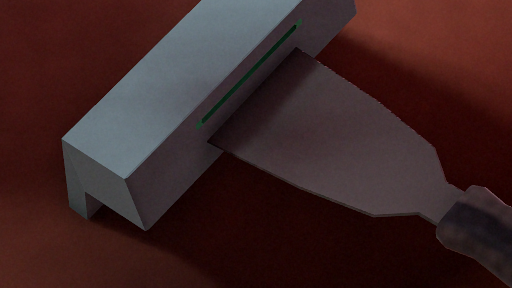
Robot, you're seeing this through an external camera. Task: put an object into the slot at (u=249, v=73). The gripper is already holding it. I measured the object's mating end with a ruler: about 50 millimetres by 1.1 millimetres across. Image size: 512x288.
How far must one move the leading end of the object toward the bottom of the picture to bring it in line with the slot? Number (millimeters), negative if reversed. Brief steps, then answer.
Leading end at (252, 94), slot at (249, 73)
Gap along the axis ≈ 1.4 mm
Pushed straight in, it lands at (249, 92)
Its miss has a component of 16.6 px toward the bottom of the picture
Scale that way ≈ 2.83 px/mm
Offset = 16.6 / 2.83 = 5.9 mm
Answer: -5.9

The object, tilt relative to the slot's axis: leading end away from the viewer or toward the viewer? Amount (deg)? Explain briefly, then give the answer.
Leading end at (252, 94)
50 mm back along its center line: (360, 156)
If it were straight, that would be at (360, 157)
The difference has a component of 0.4 px away from the viewer
At about 1.35 px/mm, that's 0.4 / 1.35 = 0.3 mm
Its back end leans asin(0.3 / 50) = 0° that way
Answer: 0°

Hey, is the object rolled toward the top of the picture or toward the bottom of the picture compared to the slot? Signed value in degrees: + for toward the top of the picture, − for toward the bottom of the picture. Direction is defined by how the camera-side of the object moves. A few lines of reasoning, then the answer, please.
Across its leading end, its midline runs from (206, 142) to (296, 46)
Matched to the slot, that would run from (206, 141) to (296, 47)
So it's rolled about 1° toward the bottom of the picture
Answer: -1

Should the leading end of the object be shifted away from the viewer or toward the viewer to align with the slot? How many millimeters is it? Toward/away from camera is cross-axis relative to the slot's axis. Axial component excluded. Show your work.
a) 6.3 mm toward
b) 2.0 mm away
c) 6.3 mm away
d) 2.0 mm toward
Leading end at (252, 94), slot at (249, 73)
Gap along the axis ≈ 1.4 mm
Pushed straight in, it lands at (249, 92)
Its miss has a component of 9.2 px away from the viewer
Scale that way ≈ 1.47 px/mm
Offset = 9.2 / 1.47 = 6.3 mm
Answer: a

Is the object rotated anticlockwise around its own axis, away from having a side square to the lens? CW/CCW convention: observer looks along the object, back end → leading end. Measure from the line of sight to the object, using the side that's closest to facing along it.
no

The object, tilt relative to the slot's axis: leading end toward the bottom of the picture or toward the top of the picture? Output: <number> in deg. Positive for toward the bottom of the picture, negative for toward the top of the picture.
0
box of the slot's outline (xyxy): [201, 25, 296, 122]
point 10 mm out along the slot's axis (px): (270, 85)
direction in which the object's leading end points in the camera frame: [-0.75, -0.44, 0.50]
